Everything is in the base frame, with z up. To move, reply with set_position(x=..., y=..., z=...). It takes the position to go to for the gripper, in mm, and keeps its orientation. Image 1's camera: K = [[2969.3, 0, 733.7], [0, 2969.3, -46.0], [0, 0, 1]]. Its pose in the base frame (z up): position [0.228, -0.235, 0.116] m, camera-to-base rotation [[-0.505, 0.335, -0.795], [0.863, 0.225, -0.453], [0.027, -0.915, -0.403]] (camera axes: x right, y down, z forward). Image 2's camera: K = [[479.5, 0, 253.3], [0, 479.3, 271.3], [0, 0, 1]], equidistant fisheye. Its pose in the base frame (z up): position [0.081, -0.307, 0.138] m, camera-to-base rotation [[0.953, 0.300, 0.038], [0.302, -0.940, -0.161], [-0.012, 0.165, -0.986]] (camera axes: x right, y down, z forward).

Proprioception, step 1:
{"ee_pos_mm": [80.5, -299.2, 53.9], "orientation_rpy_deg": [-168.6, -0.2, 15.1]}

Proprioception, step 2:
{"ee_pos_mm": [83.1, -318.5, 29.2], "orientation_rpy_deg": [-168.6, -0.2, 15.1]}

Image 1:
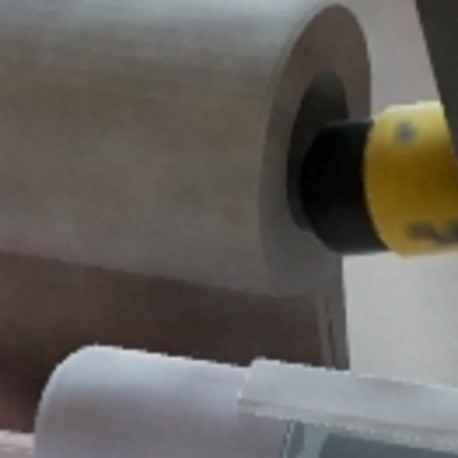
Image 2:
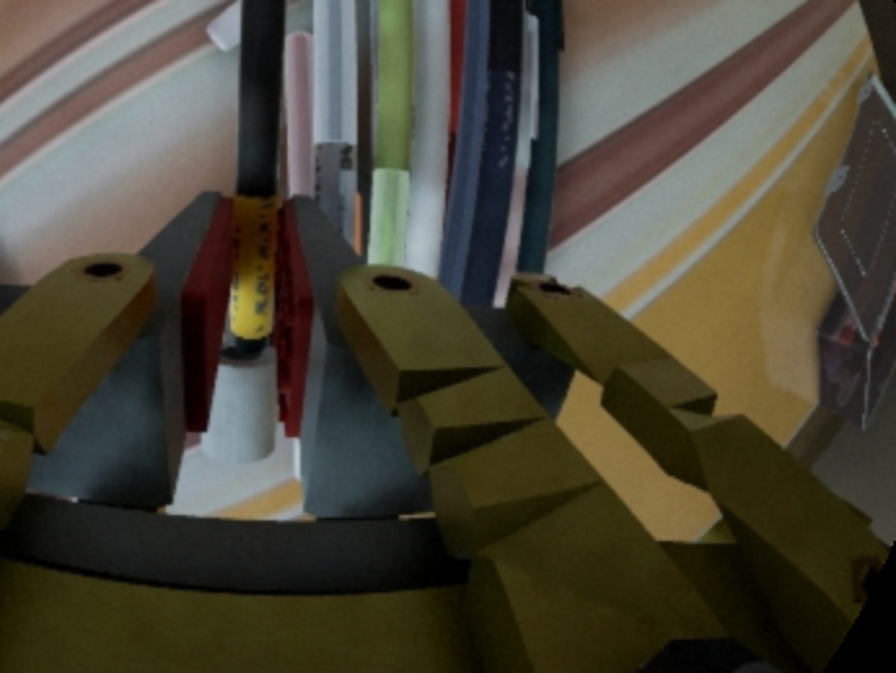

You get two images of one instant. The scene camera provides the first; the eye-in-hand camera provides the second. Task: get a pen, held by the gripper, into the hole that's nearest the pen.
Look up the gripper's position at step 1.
[80.5, -299.2, 53.9]
